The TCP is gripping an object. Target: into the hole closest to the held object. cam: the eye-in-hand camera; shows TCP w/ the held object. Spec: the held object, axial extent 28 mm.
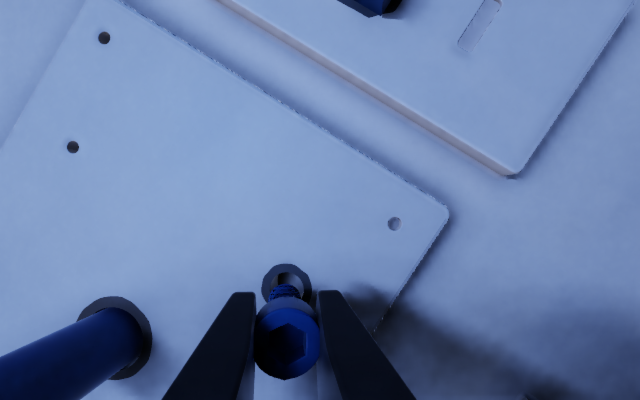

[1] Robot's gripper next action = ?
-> Tilt the object's tail end 11 degrees left, pivoting on its leading end. Move the object 2.1 mm up in the image. Then guide it straight in.

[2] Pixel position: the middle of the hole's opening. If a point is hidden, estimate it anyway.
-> (286, 289)

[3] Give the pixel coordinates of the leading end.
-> (284, 299)

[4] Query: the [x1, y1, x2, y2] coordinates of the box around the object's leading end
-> [268, 283, 300, 315]

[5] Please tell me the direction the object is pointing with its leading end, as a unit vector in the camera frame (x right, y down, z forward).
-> [-0.11, -0.01, 0.99]

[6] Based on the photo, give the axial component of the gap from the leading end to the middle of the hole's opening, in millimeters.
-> 1.5 mm

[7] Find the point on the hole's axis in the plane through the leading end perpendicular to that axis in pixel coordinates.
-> (285, 291)

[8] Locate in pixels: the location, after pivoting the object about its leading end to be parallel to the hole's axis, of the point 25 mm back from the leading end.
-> (259, 337)

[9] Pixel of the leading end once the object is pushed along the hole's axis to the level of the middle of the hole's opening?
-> (285, 297)

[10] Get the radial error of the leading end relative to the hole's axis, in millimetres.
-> 2.1 mm
